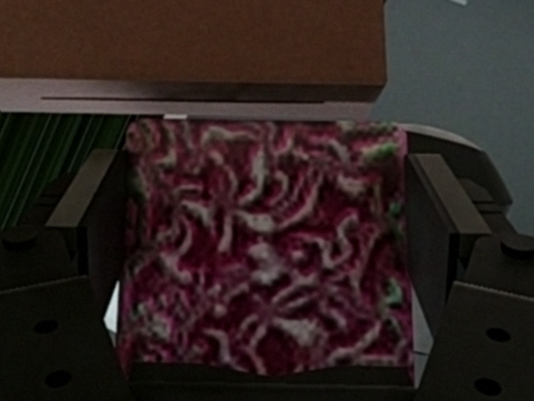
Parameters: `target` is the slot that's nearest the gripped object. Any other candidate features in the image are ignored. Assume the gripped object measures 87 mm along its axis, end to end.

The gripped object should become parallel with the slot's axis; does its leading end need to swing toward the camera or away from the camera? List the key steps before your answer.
If it were straight, the gripped object would be seen about 76° from end-on
It's seen about 83° from end-on
Its tail end leans 83 - 76 = 7° away from the camera, so its leading end points toward the camera
So: Away

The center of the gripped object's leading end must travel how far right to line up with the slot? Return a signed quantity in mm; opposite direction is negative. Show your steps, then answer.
Leading end at (266, 119), slot at (181, 100)
Gap along the axis ≈ 3.4 mm
Pushed straight in, it lands at (266, 103)
Its miss has a component of 84.9 px right
Scale that way ≈ 4.87 px/mm
Offset = 84.9 / 4.87 = 17.4 mm
So: -17.4

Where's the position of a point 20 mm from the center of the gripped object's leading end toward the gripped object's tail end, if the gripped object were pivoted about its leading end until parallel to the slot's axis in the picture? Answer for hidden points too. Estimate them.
(264, 220)
